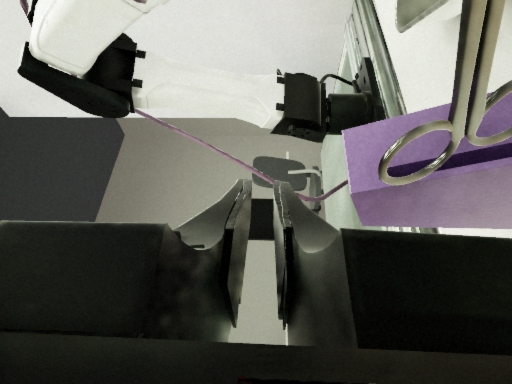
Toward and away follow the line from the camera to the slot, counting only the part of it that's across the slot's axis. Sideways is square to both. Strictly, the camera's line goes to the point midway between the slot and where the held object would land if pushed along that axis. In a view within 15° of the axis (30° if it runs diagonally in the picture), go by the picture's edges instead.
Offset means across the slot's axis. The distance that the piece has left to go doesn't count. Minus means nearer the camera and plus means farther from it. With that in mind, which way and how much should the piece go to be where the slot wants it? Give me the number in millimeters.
+5.4 mm
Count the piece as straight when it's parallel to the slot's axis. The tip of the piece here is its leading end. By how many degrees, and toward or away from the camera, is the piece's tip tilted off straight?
3 degrees, away from the camera.
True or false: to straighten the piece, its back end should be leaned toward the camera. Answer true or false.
false
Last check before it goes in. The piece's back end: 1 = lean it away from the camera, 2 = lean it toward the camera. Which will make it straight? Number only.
1
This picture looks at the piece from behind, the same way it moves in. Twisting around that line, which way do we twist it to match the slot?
Clockwise.
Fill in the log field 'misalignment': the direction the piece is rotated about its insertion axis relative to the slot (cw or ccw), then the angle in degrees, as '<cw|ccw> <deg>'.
ccw 18
